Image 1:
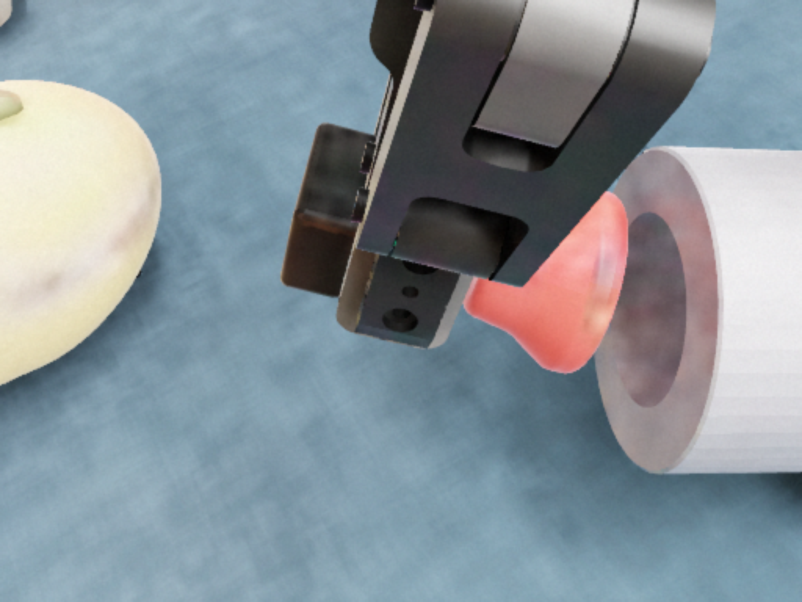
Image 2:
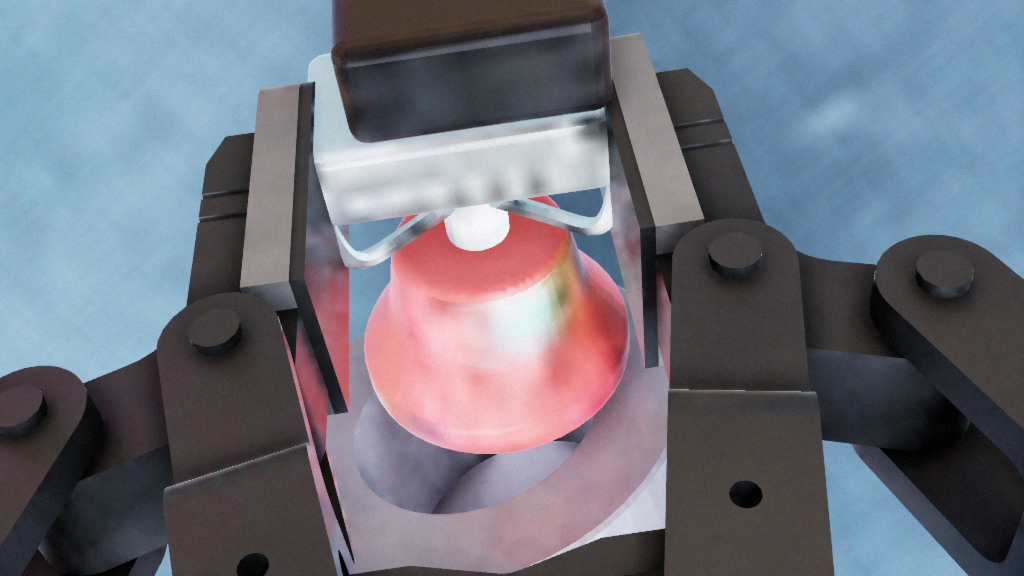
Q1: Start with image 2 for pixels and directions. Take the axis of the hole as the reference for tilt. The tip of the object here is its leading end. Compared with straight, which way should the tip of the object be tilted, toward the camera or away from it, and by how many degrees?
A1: Toward the camera, 9.9°
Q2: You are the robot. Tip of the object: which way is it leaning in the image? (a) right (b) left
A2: b
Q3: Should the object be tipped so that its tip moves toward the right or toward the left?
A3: Its tip should move toward the right.
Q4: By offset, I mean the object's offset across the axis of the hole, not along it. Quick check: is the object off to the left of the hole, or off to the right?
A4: It's off to the right.
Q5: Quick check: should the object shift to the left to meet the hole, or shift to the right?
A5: It should shift to the left.
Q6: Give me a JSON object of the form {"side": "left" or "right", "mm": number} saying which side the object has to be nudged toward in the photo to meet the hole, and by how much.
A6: {"side": "left", "mm": 7.1}
